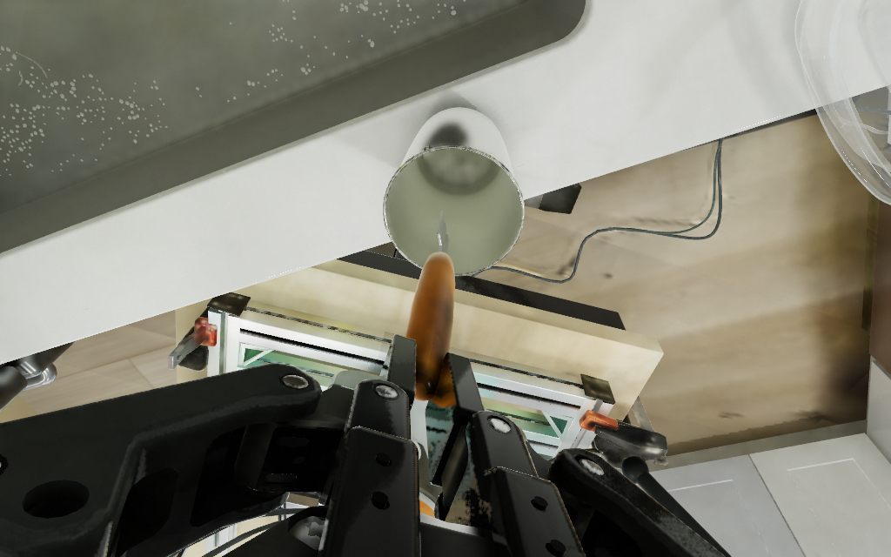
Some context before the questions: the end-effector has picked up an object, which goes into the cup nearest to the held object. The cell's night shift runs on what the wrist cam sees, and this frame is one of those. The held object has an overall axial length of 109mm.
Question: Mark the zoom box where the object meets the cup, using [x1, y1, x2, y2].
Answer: [250, 70, 540, 360]
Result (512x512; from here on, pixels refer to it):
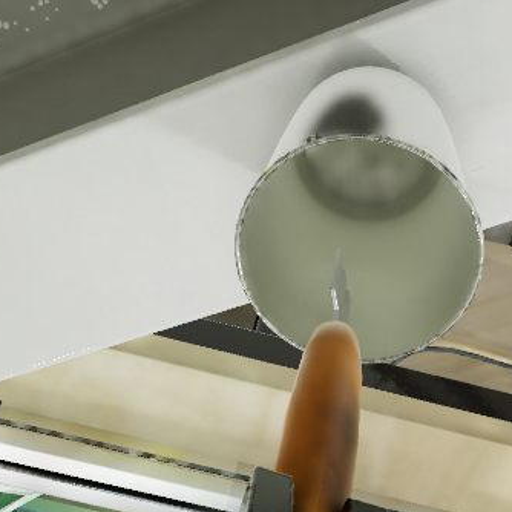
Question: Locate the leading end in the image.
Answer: (344, 274)
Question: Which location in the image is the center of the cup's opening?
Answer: (358, 258)
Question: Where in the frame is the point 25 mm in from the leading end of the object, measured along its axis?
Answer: (336, 318)
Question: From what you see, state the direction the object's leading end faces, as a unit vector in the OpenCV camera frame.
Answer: [0.07, -0.51, 0.85]
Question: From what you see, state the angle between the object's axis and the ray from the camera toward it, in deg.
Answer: 25
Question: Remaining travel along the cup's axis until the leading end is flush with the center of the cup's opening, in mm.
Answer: 1 mm
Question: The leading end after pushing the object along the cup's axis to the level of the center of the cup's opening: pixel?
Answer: (344, 272)
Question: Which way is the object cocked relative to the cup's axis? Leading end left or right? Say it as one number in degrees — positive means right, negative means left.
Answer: +1
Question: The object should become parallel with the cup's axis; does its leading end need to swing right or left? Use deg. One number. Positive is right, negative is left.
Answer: -1
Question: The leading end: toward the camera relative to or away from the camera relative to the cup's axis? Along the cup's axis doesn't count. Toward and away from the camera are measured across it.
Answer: away
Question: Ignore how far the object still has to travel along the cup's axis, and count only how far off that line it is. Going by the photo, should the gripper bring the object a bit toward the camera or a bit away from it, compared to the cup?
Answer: A bit toward the camera, 5 mm.
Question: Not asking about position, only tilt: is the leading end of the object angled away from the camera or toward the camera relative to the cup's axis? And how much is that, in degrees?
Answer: 0°
